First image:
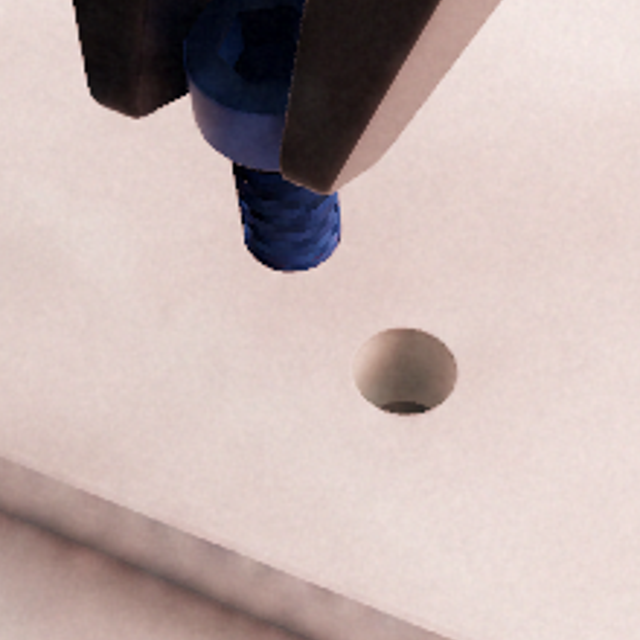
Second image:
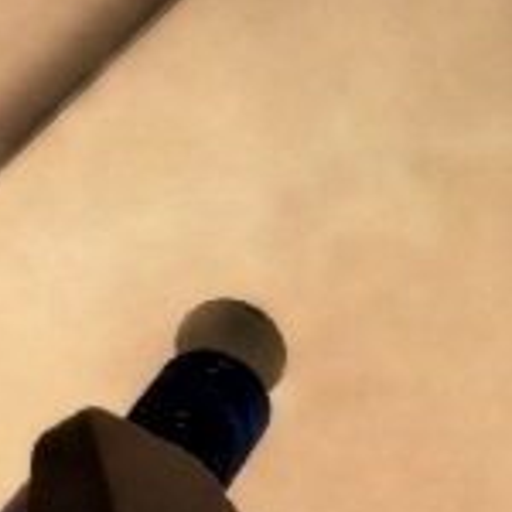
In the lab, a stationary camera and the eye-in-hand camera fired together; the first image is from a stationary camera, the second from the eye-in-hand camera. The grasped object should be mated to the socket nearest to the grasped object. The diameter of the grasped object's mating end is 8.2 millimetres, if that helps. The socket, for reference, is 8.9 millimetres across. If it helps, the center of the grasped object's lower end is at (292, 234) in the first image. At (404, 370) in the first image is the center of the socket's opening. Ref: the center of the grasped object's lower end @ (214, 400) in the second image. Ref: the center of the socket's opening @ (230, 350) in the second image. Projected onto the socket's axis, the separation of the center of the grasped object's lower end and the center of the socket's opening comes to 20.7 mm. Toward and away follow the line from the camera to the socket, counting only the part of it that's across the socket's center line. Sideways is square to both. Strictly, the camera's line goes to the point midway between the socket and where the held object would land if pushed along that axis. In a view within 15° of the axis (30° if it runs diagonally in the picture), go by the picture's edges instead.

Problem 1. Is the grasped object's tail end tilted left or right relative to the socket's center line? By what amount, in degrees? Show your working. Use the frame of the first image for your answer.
Leading end at (292, 234)
20 mm back along its center line: (278, 104)
If it were straight, that would be at (280, 93)
The difference has a component of 2.0 px left
At about 13.3 px/mm, that's 2.0 / 13.3 = 0.2 mm
Its tail end leans asin(0.2 / 20) = 1° that way, so its leading end points right
Answer: Left, 1 degree
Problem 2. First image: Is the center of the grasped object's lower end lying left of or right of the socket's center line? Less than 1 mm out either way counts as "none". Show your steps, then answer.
Leading end at (292, 234), socket at (404, 370)
Gap along the axis ≈ 20.7 mm
Pushed straight in, it lands at (303, 356)
Its miss has a component of 99.7 px left
Scale that way ≈ 11.27 px/mm
Offset = 99.7 / 11.27 = 8.8 mm
Answer: Left
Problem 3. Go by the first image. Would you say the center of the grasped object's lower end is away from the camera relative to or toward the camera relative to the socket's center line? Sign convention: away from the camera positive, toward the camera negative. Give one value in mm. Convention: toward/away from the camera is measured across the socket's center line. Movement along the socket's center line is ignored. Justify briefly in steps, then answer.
The first image: leading end at (292, 234), socket at (404, 370)
The second image: leading end at (214, 400), socket at (230, 350)
Let g be the gap along the axis, d the offset away from the first image's camera, and s the offset to the right in the first image
s ≈ -8.8 mm
In the first image it looks 11.3 mm out along the axis: 0.5 g + 0.87 d + 0.04 s = 11.3
In the second image it looks 3.5 mm out along the axis: 0.53 g - 0.08 d + 0.84 s = 3.5
Solving: g = 20.8 mm, d = 1.5 mm
Answer: 1.5
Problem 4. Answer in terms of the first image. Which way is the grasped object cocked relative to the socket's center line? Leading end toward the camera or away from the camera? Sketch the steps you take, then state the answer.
If it were straight, the grasped object would be seen about 33° from end-on
It's seen about 31° from end-on
Its tail end leans 33 - 31 = 2° toward the camera, so its leading end points away from the camera
Answer: Away
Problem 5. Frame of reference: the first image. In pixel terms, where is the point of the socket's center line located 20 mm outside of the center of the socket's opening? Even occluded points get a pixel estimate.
(402, 251)
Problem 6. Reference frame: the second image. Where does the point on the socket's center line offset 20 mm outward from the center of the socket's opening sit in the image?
(152, 480)
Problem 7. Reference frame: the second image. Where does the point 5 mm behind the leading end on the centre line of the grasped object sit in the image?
(189, 434)
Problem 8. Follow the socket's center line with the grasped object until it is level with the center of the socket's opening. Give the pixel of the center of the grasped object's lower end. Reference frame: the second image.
(290, 270)
